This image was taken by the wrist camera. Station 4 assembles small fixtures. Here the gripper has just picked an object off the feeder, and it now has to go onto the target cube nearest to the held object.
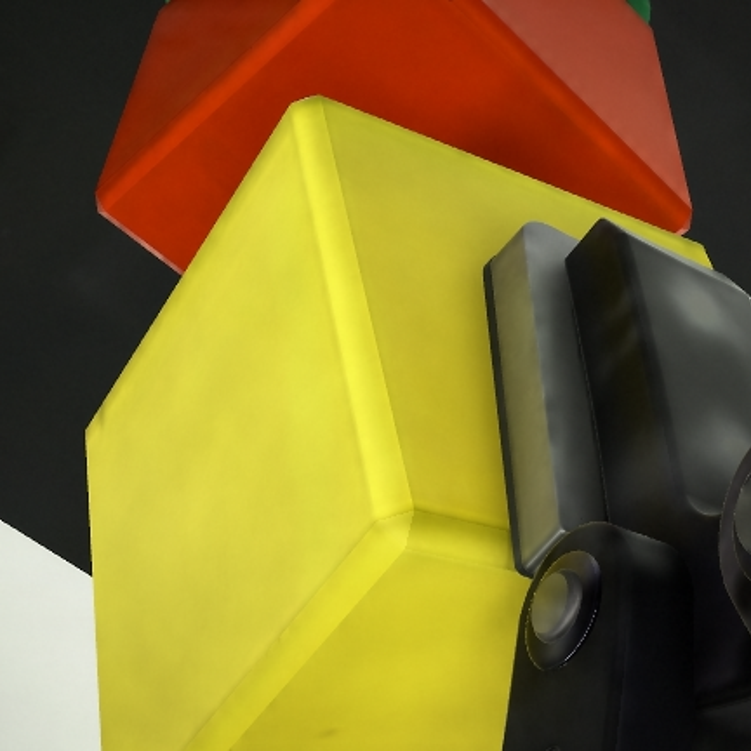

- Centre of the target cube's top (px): [396, 220]
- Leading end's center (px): [394, 332]
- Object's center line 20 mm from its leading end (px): [430, 479]
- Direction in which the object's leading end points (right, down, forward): [-0.22, -0.73, 0.65]
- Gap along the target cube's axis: 17.8 mm
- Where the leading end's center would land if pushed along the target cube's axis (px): [399, 237]

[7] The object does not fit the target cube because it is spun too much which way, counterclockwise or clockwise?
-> counterclockwise

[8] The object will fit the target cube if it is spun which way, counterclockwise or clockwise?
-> clockwise

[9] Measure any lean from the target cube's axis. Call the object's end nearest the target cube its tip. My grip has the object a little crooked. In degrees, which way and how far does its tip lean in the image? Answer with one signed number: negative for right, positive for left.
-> 12°

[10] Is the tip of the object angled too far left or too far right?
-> Too far left

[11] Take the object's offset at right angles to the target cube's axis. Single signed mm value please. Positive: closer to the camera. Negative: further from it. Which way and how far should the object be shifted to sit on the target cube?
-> 2.2

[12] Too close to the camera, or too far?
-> Too far.

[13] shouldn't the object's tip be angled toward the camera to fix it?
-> no
